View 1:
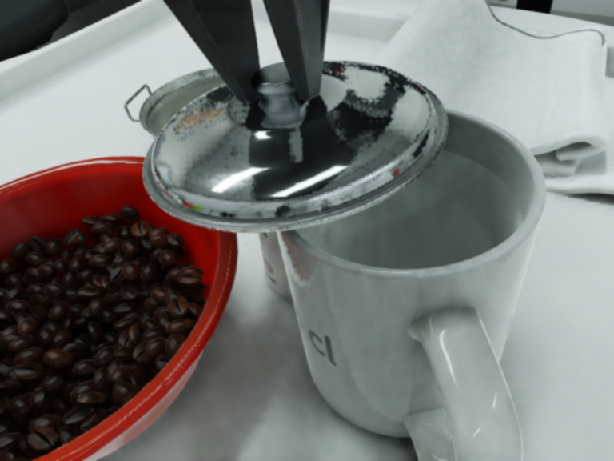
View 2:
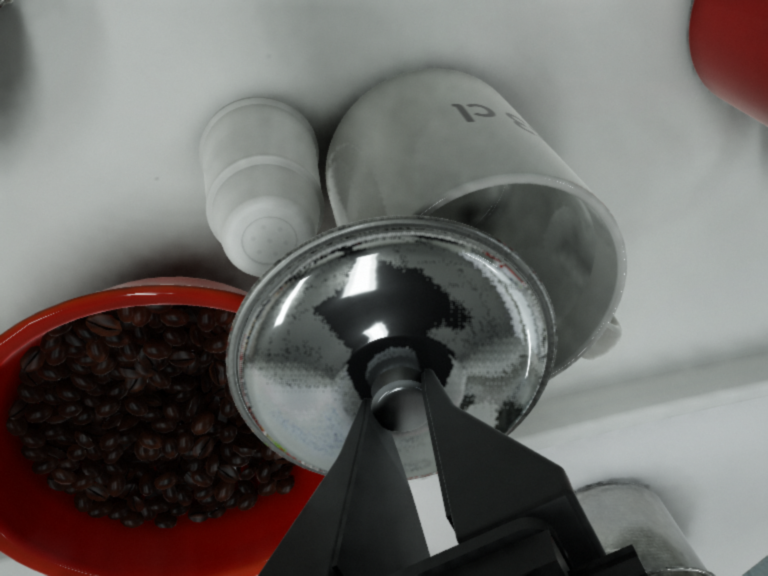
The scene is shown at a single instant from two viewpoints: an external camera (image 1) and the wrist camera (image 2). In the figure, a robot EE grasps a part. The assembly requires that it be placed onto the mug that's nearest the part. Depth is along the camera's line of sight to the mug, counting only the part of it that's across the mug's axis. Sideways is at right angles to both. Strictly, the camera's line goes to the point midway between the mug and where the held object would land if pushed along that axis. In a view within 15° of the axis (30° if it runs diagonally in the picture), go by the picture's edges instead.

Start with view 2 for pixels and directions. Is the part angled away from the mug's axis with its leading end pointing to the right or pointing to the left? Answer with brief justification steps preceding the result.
Leading end at (394, 361)
20 mm back along its center line: (403, 408)
If it were straight, that would be at (409, 408)
The difference has a component of 5.5 px to the left
At about 3.77 px/mm, that's 5.5 / 3.77 = 1.5 mm
Its tail end leans asin(1.5 / 20) = 4° that way, so its leading end points to the right
Answer: right
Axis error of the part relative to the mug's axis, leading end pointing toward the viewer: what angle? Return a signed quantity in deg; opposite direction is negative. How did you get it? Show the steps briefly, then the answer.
Leading end at (394, 361)
20 mm back along its center line: (403, 408)
If it were straight, that would be at (409, 408)
The difference has a component of 2.2 px toward the viewer
At about 2.78 px/mm, that's 2.2 / 2.78 = 0.8 mm
Its tail end leans asin(0.8 / 20) = 2° that way, so its leading end points away from the viewer
Answer: -2
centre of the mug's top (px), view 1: (402, 171)
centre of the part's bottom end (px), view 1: (291, 135)
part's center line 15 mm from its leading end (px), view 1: (282, 90)
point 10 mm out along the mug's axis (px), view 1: (402, 144)
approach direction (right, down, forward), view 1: [0.11, 0.71, 0.69]
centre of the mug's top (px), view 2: (500, 300)
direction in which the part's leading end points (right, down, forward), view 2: [-0.11, -0.53, 0.84]
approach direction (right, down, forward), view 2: [-0.19, -0.53, 0.82]
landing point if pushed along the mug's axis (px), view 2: (389, 345)
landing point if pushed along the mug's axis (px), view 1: (295, 155)
